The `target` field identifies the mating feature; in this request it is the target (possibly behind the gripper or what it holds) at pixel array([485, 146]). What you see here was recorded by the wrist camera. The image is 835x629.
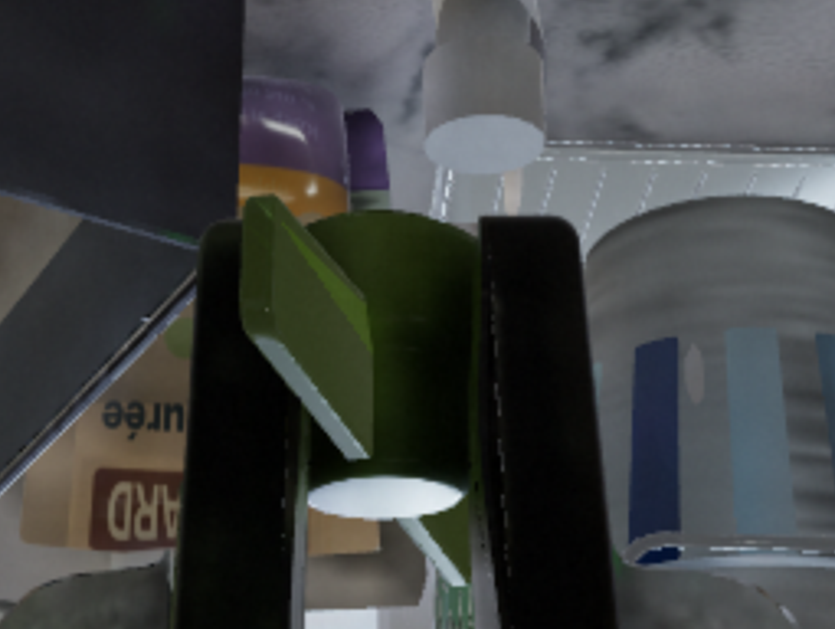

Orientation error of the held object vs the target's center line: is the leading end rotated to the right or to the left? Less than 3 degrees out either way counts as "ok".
ok
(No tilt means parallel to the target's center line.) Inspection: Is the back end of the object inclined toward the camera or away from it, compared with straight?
The back end is inclined 2.0° away from the camera.
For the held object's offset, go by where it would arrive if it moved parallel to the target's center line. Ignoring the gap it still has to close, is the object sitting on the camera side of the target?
Yes
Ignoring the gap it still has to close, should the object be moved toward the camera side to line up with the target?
No
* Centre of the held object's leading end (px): [376, 244]
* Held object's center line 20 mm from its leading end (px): [378, 492]
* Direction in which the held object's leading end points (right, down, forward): [0.01, -0.93, 0.36]
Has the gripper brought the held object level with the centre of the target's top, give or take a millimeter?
No
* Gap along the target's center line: 10.7 mm
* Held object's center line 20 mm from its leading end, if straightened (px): [374, 490]
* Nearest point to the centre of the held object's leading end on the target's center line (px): [487, 265]
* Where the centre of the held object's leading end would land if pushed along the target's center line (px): [377, 123]
